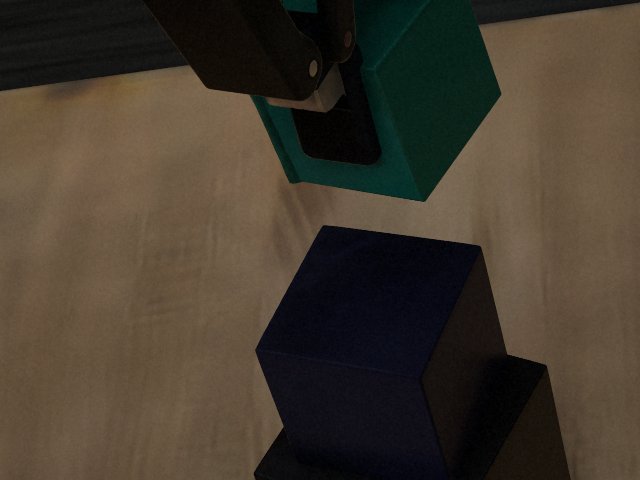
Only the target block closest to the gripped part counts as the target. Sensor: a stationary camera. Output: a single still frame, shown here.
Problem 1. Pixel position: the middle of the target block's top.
(368, 296)
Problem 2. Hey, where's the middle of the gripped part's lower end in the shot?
(394, 138)
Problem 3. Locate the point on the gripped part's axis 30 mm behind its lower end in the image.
(360, 53)
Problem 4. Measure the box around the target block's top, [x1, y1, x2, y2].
[252, 222, 483, 378]
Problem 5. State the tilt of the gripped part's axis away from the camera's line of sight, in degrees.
54 deg
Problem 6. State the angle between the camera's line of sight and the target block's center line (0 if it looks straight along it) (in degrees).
45 deg
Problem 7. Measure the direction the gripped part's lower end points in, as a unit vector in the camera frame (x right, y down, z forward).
[0.32, 0.72, 0.62]
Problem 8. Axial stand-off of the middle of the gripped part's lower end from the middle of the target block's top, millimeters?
29.3 mm
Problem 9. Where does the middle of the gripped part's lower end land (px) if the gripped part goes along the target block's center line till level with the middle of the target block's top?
(414, 214)
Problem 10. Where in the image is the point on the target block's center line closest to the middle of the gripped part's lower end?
(345, 221)
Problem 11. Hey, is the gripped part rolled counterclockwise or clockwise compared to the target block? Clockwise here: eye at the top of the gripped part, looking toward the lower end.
clockwise
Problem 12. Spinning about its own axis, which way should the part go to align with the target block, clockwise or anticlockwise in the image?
It should go anticlockwise.
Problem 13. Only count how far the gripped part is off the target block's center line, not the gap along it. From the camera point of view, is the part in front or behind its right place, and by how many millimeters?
Behind, 26.8 mm
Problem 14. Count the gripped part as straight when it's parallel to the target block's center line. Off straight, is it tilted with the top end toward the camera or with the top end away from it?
Top away
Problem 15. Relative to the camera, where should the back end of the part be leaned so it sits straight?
Toward the camera
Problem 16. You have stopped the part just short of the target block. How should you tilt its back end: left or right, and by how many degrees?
Right, 5°
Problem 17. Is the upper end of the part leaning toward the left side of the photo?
Yes
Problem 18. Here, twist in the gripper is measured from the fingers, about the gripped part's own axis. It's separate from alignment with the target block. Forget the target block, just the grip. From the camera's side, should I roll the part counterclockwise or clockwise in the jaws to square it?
counterclockwise
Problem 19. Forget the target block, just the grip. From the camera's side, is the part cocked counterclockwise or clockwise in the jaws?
clockwise
